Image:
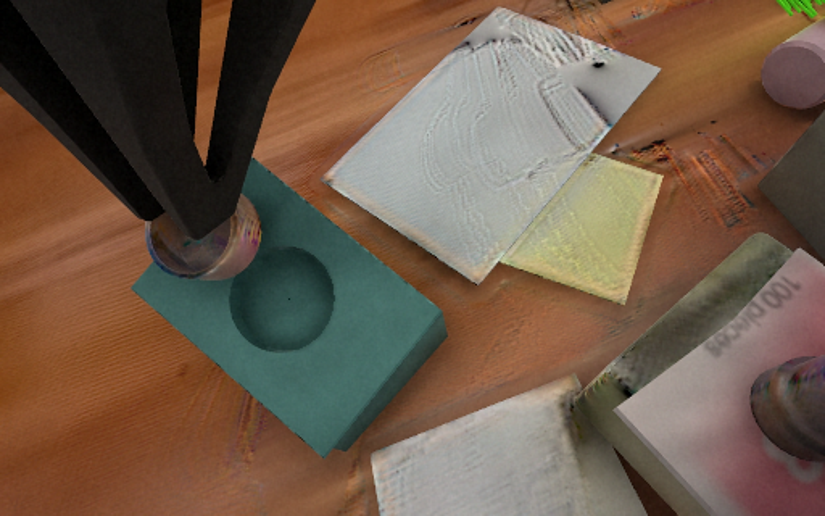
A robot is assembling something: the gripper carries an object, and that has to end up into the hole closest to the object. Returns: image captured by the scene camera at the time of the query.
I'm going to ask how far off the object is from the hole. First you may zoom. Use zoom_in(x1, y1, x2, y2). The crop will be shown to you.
zoom_in(50, 50, 470, 470)
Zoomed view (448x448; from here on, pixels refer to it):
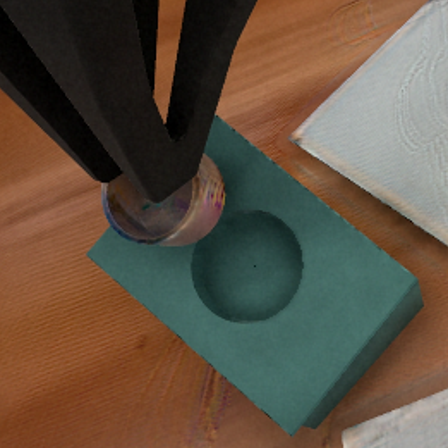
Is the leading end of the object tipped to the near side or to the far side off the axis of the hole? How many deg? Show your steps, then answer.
If it were straight, the object would be seen about 26° from end-on
It's seen about 34° from end-on
Its rear end leans 34 - 26 = 8° to the far side, so its leading end points to the near side
So: Near side, 8°
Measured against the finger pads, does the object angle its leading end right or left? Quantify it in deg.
Can't tell exactly from this view: probably between 23° left and 15° right. I'd look again from closer, or from another side.
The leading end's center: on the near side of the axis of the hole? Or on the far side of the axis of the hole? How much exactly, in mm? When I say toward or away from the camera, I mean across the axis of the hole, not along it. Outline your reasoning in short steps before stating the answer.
Leading end at [179, 196], hole at [246, 265]
Gap along the axis ≈ 9.0 mm
Pushed straight in, it lands at [193, 201]
Its miss has a component of 68.0 px to the far side
Scale that way ≈ 3.43 px/mm
Offset = 68.0 / 3.43 = 19.8 mm
So: Far side, 19.8 mm
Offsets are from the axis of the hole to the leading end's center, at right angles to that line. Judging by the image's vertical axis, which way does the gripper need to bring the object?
Down
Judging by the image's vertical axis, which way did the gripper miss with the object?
Up
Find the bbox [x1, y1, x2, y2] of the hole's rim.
[191, 209, 302, 323]
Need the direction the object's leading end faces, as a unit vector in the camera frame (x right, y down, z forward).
[0.19, 0.08, 0.98]
